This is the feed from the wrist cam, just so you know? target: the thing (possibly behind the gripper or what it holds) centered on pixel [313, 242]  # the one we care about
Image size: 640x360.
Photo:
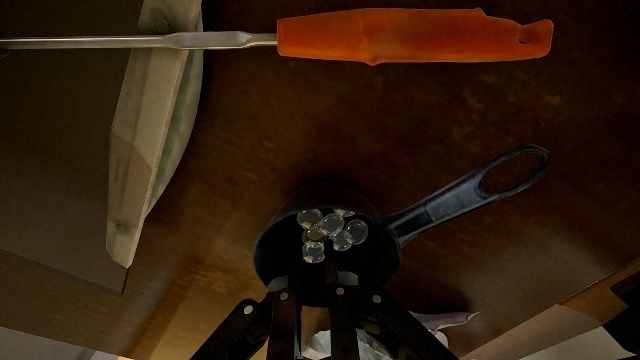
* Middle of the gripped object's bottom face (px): (313, 248)
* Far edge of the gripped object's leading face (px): (313, 256)
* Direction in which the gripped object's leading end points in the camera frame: [-0.04, -0.54, 0.84]
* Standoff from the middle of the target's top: 5 mm
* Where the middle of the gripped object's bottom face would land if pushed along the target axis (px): (314, 243)
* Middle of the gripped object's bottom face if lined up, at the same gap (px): (313, 248)
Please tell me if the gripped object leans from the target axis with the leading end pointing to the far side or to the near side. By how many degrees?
Near side, 2°
